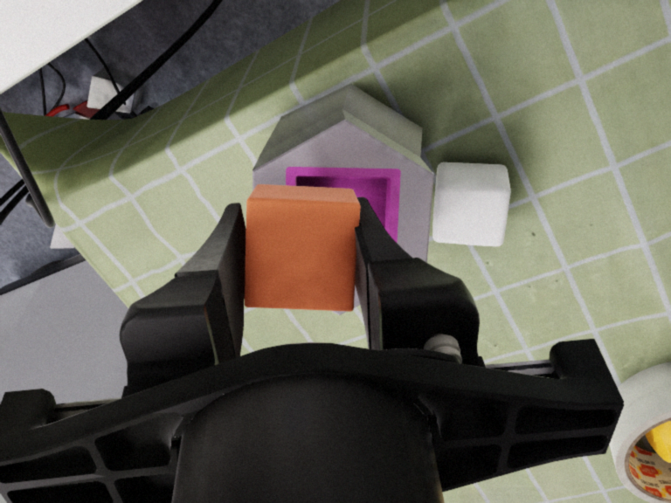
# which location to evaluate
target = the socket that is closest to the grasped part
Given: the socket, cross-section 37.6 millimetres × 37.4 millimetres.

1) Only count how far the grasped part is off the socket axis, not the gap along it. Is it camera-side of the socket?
Yes.

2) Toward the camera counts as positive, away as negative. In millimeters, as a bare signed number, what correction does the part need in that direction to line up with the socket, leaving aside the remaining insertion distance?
-2

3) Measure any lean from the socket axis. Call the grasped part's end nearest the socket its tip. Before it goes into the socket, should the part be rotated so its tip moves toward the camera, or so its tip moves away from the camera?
It should be rotated so its tip moves toward the camera.

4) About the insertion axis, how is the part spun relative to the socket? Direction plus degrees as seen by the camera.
CW 1.8°

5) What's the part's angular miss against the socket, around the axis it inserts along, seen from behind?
1.8 degrees clockwise

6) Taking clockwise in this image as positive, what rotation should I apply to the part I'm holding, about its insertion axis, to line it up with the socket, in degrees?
-1.8°

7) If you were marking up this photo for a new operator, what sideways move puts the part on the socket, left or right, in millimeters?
Right, 15 mm
